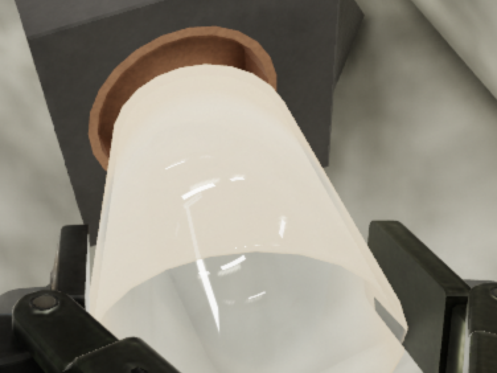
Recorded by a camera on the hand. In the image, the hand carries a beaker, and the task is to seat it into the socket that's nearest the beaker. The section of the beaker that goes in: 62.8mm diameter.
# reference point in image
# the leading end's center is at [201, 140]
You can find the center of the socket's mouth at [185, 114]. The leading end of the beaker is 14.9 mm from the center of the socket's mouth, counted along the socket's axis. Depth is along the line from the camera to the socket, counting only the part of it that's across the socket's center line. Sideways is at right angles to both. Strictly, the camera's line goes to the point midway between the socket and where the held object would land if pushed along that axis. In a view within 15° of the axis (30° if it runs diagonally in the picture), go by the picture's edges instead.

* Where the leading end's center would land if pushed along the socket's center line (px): [185, 114]
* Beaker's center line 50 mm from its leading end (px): [222, 255]

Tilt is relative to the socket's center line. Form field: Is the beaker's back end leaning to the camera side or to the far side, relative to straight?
The back end leans 9° to the camera side.

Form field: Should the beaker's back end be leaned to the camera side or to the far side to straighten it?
The back end should be leaned 9° to the far side.
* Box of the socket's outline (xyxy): [97, 34, 268, 182]
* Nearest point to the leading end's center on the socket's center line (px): [201, 140]

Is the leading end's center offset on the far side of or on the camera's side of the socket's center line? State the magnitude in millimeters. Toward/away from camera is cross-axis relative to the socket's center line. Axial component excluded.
0.0 mm
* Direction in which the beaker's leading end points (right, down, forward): [0.00, -0.56, 0.83]

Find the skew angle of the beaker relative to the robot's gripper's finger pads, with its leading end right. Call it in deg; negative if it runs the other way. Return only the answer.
1
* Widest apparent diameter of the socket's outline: 183 px
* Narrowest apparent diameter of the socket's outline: 132 px
